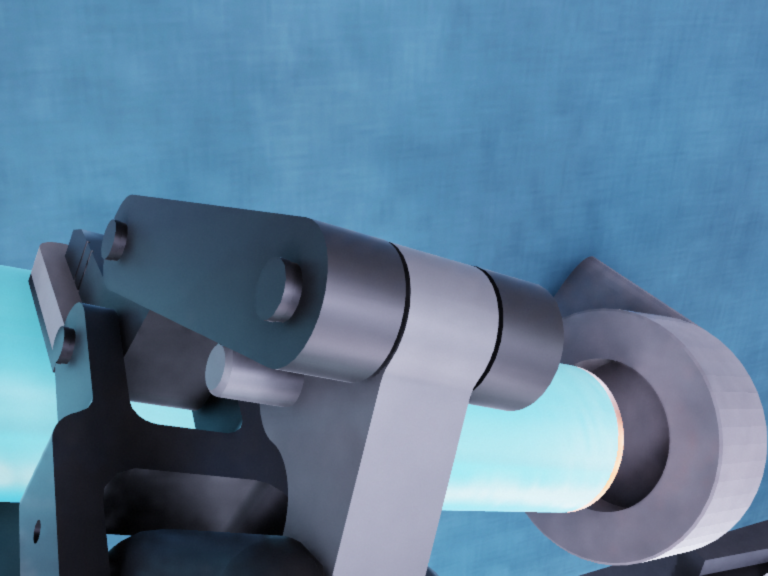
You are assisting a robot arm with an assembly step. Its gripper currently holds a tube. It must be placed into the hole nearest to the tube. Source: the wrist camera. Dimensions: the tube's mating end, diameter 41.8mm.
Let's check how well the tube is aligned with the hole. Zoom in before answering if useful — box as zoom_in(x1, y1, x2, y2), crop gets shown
zoom_in(420, 260, 730, 570)
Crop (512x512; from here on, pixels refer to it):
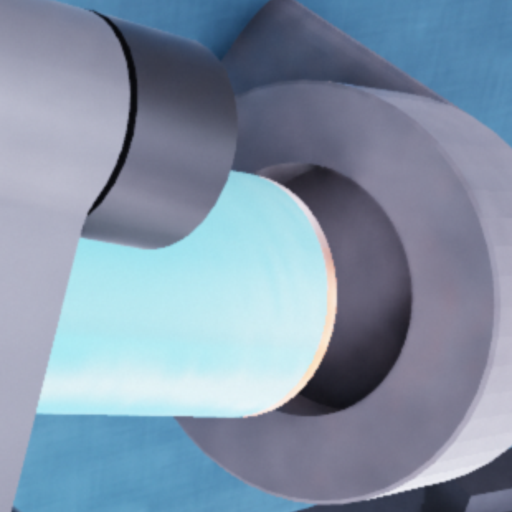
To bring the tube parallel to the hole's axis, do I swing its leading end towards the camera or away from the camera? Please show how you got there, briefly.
Leading end at [238, 293]
30 mm back along its center line: [118, 281]
If it were straight, that would be at [132, 298]
The difference has a component of 13.7 px away from the camera
At about 4.92 px/mm, that's 13.7 / 4.92 = 2.8 mm
Its tail end leans asin(2.8 / 30) = 5° that way, so its leading end points towards the camera
Answer: Away
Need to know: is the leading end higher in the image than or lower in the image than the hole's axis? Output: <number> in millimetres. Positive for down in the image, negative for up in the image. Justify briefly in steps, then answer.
Leading end at [238, 293], hole at [295, 287]
Gap along the axis ≈ 18.3 mm
Pushed straight in, it lands at [295, 291]
Its miss has a component of 3.4 px down in the image
Scale that way ≈ 5.55 px/mm
Offset = 3.4 / 5.55 = 0.6 mm
Answer: 0.6
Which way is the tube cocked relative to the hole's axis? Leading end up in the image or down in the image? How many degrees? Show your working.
Leading end at [238, 293]
30 mm back along its center line: [118, 281]
If it were straight, that would be at [132, 298]
The difference has a component of 16.9 px up in the image
At about 6.3 px/mm, that's 16.9 / 6.3 = 2.7 mm
Its tail end leans asin(2.7 / 30) = 5° that way, so its leading end points down in the image
Answer: Down, 5°
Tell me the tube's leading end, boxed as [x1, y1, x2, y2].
[150, 174, 338, 416]
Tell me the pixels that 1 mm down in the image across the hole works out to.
5.6
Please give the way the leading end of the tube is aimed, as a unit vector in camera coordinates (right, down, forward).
[0.77, 0.17, 0.61]
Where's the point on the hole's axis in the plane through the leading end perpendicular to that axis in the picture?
[239, 290]
